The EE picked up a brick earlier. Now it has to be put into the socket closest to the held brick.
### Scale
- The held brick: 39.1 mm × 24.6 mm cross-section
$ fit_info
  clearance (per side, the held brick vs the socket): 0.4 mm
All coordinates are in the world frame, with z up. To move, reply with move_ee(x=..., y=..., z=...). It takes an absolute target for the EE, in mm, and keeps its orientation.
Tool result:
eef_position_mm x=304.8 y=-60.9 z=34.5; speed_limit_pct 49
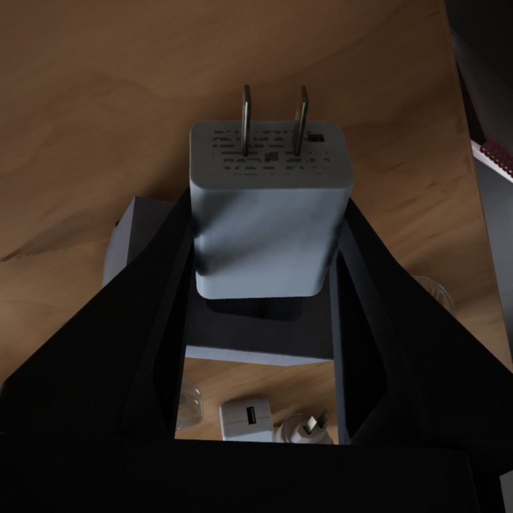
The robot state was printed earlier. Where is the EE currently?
x=304.8 y=-60.9 z=34.5
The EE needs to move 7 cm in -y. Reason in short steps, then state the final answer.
Now at x=304.8 y=-60.9 z=34.5
Move by x=0.0 y=-70.0 z=0.0
x: 304.8 + 0.0 = 304.8
y: -60.9 - 70.0 = -130.9
z: 34.5 + 0.0 = 34.5
=> move_ee(x=304.8, y=-130.9, z=34.5)
